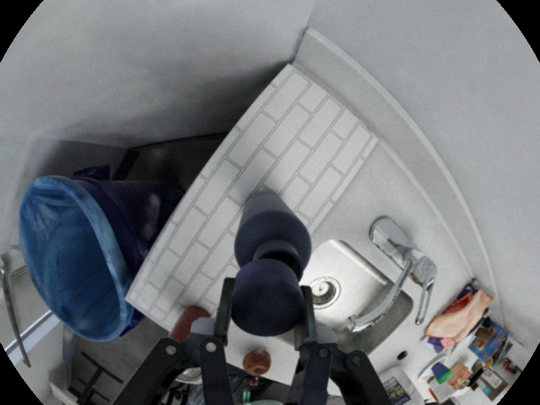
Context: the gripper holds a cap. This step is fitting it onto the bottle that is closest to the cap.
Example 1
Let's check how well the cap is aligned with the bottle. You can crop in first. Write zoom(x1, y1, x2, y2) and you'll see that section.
zoom(220, 200, 360, 340)
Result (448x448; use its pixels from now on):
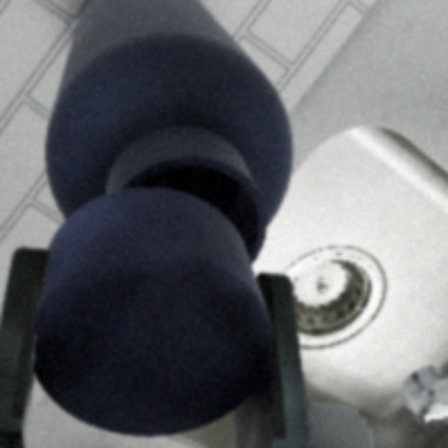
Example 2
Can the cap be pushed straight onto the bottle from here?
No. Move the cap 10 mm right and 2 mm towards the camera. Then guide it straight on.
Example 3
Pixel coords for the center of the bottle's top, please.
[187, 231]
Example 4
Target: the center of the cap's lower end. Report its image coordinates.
[146, 276]
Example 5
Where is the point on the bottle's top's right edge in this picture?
[268, 217]
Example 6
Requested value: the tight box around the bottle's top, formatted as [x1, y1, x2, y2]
[106, 157, 267, 298]
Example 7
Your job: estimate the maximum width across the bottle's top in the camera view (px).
163 px
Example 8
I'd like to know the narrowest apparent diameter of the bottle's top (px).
139 px
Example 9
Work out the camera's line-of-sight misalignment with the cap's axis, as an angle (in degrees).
33 deg
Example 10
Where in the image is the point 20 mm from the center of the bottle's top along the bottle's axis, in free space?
[198, 277]
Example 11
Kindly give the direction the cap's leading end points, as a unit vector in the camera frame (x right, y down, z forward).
[-0.05, -0.17, 0.98]
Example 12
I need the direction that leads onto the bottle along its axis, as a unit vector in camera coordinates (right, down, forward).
[-0.07, -0.15, 0.99]
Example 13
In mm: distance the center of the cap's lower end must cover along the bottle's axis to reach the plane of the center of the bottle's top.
13 mm
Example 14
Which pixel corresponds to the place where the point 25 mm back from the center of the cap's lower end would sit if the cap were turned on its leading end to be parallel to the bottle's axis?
[153, 348]
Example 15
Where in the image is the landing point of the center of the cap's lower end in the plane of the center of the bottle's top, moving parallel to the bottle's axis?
[143, 245]
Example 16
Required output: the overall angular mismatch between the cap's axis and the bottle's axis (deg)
1 deg
